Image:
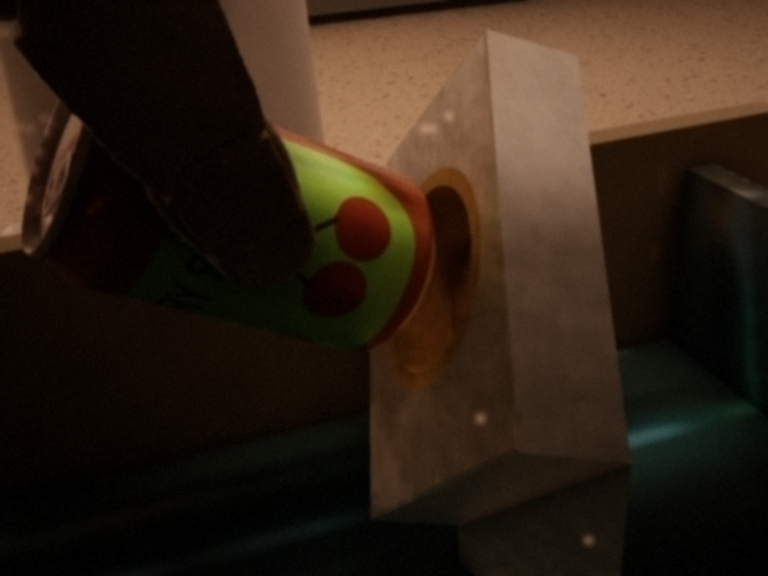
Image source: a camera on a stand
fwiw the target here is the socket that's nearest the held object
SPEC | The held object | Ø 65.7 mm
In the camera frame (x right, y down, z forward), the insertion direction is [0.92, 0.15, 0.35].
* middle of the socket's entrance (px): [426, 278]
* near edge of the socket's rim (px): [467, 285]
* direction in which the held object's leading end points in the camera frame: [0.81, 0.24, 0.54]
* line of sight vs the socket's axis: 67 degrees
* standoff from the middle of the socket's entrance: 9 mm
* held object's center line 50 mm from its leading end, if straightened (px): [259, 245]
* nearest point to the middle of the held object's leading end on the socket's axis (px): [404, 274]
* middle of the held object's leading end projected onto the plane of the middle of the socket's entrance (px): [415, 273]

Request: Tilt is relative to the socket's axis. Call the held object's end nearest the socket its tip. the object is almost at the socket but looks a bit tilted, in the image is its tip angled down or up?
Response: its tip is angled down.

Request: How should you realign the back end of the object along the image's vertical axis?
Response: Tilt it down

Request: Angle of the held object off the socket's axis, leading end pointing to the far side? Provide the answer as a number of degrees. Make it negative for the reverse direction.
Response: 12

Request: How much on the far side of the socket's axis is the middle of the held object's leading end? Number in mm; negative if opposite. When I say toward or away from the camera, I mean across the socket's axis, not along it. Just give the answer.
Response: 11
